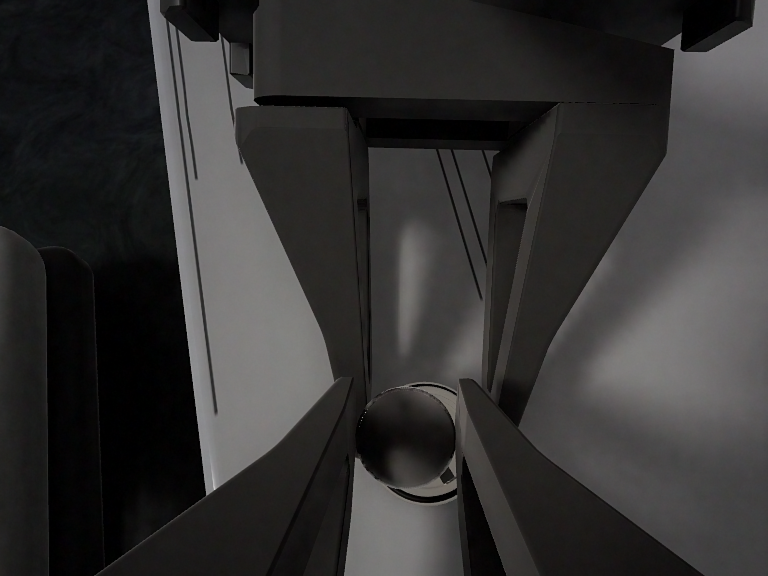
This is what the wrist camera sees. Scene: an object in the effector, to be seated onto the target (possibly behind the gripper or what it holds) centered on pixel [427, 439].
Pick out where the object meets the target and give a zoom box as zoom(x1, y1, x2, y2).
zoom(310, 300, 580, 570)
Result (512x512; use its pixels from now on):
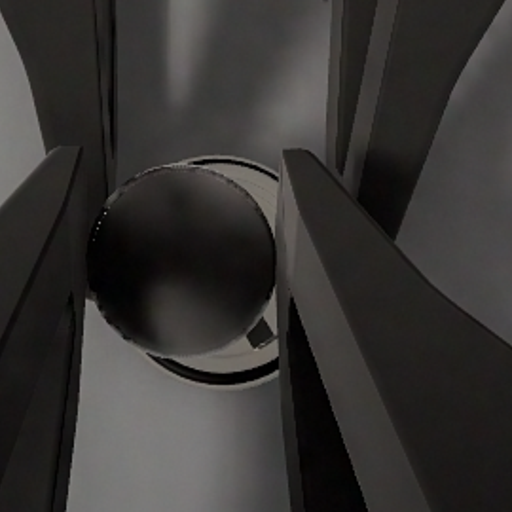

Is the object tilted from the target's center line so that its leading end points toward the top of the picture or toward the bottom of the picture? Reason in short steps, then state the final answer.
Leading end at (181, 257)
10 mm back along its center line: (181, 276)
If it were straight, that would be at (184, 247)
The difference has a component of 28.1 px toward the bottom of the picture
At about 10.5 px/mm, that's 28.1 / 10.5 = 2.7 mm
Its upper end leans asin(2.7 / 10) = 16° that way, so its leading end points toward the top of the picture
Answer: up

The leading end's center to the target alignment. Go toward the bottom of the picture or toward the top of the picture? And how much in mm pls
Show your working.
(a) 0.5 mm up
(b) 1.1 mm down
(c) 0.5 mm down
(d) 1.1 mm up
Leading end at (181, 257), target at (222, 264)
Gap along the axis ≈ 19.8 mm
Pushed straight on, it lands at (177, 273)
Its miss has a component of 8.8 px toward the bottom of the picture
Scale that way ≈ 8.33 px/mm
Offset = 8.8 / 8.33 = 1.1 mm
Answer: d

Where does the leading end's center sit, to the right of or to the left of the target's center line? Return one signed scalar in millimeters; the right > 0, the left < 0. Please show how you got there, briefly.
Leading end at (181, 257), target at (222, 264)
Gap along the axis ≈ 19.8 mm
Pushed straight on, it lands at (177, 273)
Its miss has a component of 45.6 px to the left
Scale that way ≈ 8.09 px/mm
Offset = 45.6 / 8.09 = 5.6 mm
Answer: -5.6
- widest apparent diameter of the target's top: 211 px
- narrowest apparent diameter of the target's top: 202 px
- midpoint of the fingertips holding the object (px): (181, 194)
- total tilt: 16 degrees
